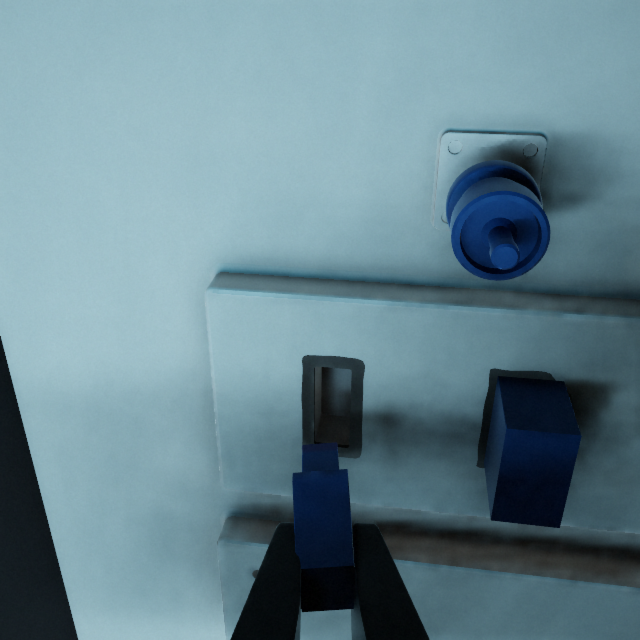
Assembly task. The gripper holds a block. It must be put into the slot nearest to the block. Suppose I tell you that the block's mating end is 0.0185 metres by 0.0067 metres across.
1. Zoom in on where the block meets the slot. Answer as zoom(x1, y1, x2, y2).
zoom(150, 290, 480, 620)
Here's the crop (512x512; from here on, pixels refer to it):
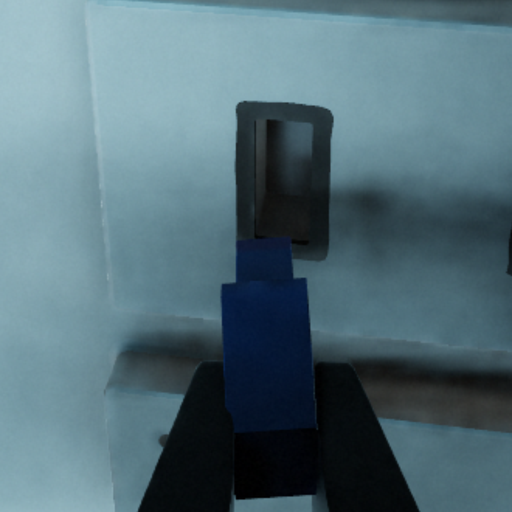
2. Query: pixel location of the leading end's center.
(269, 297)
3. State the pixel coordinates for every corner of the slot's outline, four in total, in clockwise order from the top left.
(254, 117), (313, 122), (309, 245), (254, 240)
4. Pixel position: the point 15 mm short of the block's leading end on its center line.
(272, 386)
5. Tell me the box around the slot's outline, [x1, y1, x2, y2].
[254, 117, 313, 245]
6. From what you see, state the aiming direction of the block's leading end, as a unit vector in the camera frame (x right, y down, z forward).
[-0.02, -0.45, 0.89]
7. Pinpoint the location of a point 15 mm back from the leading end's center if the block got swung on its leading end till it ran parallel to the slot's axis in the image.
(250, 387)
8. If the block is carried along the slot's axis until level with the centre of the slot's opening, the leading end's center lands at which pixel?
(279, 245)
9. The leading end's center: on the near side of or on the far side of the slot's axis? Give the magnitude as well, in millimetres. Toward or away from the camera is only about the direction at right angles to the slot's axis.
10.1 mm to the far side
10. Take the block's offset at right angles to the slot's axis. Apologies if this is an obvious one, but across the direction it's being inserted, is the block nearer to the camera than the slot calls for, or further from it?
further
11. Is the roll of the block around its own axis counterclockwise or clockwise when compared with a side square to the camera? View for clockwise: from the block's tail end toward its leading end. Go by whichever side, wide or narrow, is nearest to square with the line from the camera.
counterclockwise
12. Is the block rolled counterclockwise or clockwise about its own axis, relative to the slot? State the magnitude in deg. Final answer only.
5 deg counterclockwise
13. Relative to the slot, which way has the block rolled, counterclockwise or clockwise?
counterclockwise
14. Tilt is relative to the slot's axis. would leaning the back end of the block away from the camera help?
yes
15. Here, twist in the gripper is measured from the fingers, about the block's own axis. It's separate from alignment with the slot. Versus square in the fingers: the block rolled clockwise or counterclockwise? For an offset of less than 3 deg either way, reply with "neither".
counterclockwise
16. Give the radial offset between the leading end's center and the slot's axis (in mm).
10.2
